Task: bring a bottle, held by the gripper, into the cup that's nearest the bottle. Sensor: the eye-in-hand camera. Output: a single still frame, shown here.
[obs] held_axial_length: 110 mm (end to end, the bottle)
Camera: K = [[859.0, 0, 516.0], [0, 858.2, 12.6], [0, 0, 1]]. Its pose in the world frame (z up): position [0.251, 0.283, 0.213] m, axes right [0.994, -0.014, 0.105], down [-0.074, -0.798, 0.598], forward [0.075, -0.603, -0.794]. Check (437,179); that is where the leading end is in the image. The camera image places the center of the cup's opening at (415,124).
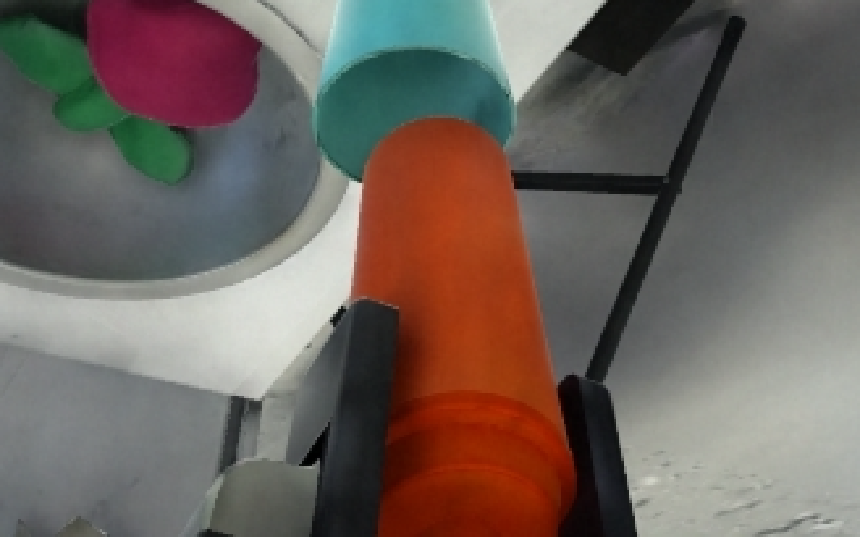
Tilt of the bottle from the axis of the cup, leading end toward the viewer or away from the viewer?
away
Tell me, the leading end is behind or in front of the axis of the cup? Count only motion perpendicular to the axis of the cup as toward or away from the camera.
behind
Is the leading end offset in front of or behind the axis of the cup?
behind
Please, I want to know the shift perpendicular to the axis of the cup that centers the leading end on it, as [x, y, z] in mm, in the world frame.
[-4.2, 8.7, 0.0]
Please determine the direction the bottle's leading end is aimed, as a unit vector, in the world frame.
[-0.02, -0.28, -0.96]
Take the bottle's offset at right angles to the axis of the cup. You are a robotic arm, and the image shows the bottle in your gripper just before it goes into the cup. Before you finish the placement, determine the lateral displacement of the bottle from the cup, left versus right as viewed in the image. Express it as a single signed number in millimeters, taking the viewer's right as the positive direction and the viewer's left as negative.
+4.7 mm
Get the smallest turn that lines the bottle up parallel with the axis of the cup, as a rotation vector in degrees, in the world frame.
[16, -1, 0]
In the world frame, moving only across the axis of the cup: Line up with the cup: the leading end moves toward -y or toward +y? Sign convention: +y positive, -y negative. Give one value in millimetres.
8.7
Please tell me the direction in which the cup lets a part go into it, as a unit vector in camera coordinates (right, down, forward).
[-0.11, -0.60, 0.79]
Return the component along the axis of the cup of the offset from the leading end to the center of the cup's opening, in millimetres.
9.5 mm
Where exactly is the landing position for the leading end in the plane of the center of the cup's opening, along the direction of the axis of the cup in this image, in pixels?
(436,149)
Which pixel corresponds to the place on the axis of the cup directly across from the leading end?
(415,154)
